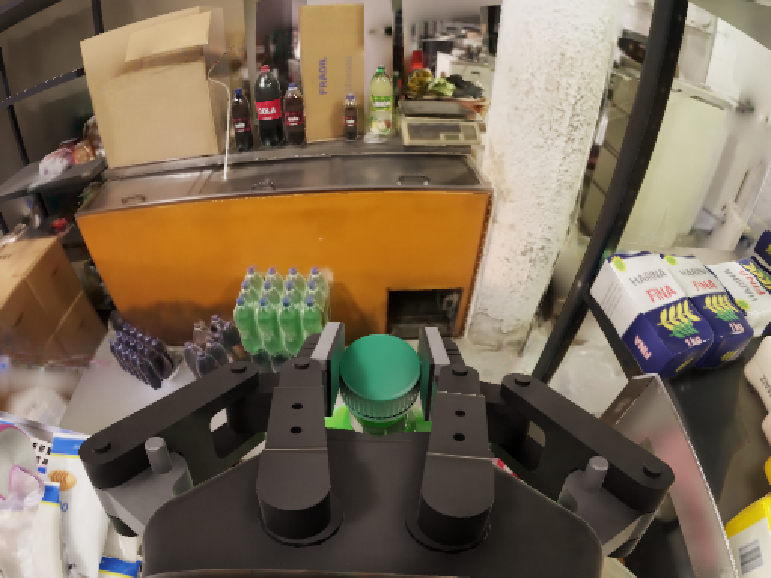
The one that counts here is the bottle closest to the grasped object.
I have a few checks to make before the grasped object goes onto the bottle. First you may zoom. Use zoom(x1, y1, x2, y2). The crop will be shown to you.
zoom(300, 310, 460, 470)
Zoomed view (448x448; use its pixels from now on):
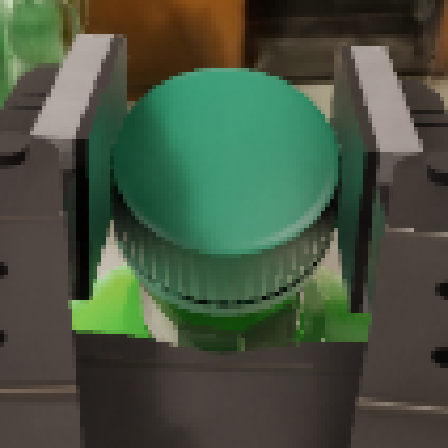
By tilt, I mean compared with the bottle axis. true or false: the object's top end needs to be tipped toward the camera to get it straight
false
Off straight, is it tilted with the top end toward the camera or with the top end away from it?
Top toward
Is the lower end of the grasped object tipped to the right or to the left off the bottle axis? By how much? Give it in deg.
Left, 1 degree
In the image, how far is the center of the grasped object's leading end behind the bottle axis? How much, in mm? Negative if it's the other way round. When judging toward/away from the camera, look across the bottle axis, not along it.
+0.4
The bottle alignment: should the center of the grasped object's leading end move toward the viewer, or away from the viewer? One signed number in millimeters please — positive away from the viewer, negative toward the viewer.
-0.4
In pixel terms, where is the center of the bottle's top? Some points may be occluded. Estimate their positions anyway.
[225, 267]
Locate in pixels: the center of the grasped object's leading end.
[223, 216]
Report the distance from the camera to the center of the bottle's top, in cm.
16.5 cm
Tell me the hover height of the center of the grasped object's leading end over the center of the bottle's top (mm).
12.9 mm
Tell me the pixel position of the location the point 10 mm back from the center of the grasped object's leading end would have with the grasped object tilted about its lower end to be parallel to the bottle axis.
[224, 174]
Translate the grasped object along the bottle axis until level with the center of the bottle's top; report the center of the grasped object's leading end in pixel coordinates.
[223, 264]
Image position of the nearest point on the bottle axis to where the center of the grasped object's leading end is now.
[225, 219]
